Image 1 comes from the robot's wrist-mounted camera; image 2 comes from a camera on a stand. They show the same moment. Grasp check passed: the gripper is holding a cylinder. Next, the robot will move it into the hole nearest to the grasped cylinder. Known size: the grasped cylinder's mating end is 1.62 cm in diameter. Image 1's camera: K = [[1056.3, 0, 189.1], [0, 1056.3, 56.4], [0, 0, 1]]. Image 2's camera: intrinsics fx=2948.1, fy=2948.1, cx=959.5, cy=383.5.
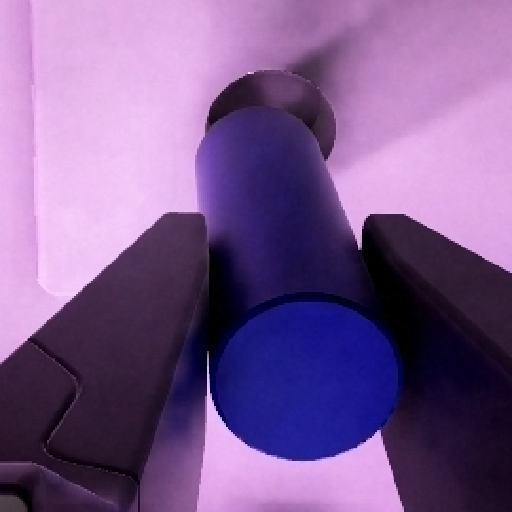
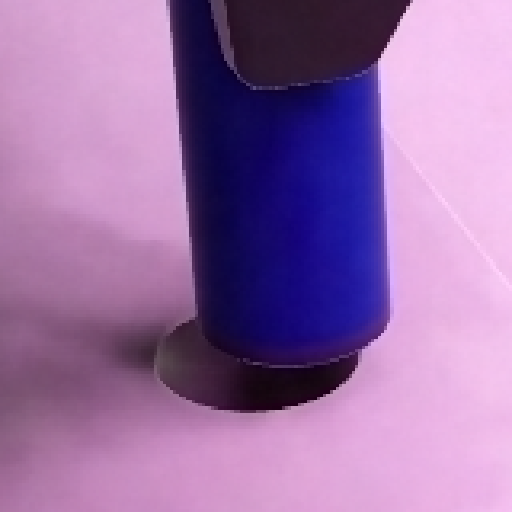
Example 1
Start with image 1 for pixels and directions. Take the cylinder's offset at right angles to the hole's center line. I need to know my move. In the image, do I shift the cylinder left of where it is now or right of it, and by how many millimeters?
Right of it, 2 mm
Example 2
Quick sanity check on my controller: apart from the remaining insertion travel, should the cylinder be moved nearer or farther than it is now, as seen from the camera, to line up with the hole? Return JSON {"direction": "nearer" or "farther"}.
{"direction": "nearer"}
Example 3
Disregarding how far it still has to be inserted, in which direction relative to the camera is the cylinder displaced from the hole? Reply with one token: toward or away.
away
